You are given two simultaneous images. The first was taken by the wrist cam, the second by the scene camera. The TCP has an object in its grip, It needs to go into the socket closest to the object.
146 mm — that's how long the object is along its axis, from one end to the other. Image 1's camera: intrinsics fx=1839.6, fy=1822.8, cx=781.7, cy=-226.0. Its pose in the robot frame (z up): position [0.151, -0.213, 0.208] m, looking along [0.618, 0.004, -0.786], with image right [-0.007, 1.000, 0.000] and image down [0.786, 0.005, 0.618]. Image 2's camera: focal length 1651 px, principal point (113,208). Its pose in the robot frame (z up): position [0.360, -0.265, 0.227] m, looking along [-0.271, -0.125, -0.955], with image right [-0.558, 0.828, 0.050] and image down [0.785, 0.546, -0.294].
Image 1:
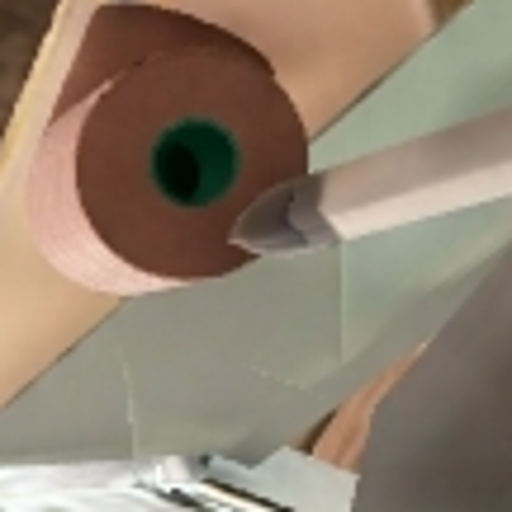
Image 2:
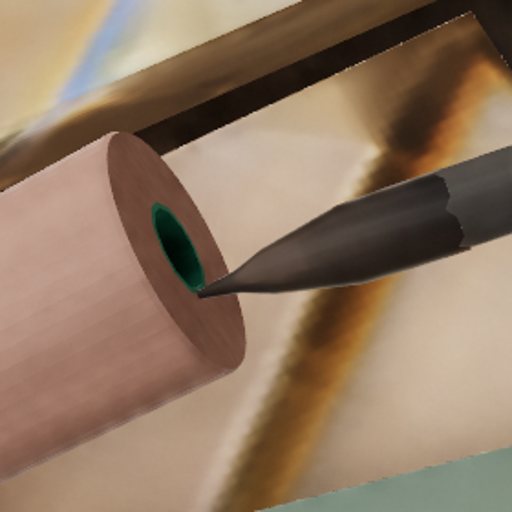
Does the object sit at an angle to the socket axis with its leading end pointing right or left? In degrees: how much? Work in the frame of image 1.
Left, 8 deg
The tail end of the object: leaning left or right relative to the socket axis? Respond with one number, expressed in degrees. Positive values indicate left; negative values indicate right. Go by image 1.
-8
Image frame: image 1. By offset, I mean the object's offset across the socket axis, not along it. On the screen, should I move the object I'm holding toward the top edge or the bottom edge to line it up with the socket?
top
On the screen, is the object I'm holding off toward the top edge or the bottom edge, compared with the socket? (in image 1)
bottom
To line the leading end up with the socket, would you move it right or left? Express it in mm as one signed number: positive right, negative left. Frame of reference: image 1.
-4.0
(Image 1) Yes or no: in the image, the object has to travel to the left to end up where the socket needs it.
Yes
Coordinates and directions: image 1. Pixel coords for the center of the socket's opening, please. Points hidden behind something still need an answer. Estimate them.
(195,162)
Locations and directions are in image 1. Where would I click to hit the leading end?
(228,238)
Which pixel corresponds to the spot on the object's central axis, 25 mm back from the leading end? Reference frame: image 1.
(325,208)
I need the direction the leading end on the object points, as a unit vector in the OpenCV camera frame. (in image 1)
[-0.62, 0.31, 0.72]
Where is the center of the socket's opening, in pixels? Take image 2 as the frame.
(178,248)
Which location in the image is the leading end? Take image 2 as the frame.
(198,295)
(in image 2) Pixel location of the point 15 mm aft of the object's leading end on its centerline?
(350,244)
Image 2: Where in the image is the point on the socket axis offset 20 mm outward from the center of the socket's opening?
(358,156)
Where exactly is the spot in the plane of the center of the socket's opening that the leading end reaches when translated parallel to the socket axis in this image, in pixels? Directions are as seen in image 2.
(179,304)
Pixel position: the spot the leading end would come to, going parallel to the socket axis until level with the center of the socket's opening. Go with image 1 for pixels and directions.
(223,239)
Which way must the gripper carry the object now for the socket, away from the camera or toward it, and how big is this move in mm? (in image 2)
Away from the camera, 8.0 mm.
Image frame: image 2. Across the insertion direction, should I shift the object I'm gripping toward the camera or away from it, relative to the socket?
I should shift it away from the camera.
